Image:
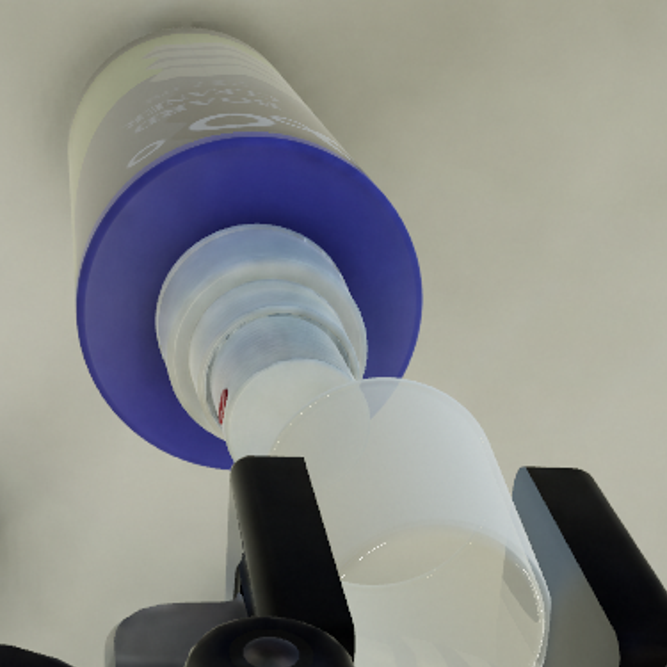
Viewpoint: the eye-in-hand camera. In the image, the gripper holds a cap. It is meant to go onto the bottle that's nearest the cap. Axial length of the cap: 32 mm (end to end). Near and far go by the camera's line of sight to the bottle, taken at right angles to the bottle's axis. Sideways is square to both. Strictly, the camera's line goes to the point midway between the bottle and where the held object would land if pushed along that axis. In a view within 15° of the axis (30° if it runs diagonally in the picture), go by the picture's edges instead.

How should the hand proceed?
Swing the cap's rear end 2° to the right, pivoting on its leading end. Shift the cap 5.6 mm to the left. Then guide it straight on.
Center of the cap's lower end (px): (377, 486)
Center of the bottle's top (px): (298, 429)
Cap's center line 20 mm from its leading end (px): (410, 574)
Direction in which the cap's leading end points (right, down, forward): [0.02, -0.33, 0.94]
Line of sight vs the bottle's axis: 21°
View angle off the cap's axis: 26°
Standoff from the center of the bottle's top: 23.8 mm
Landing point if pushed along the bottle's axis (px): (342, 411)
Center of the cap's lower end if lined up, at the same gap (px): (327, 506)
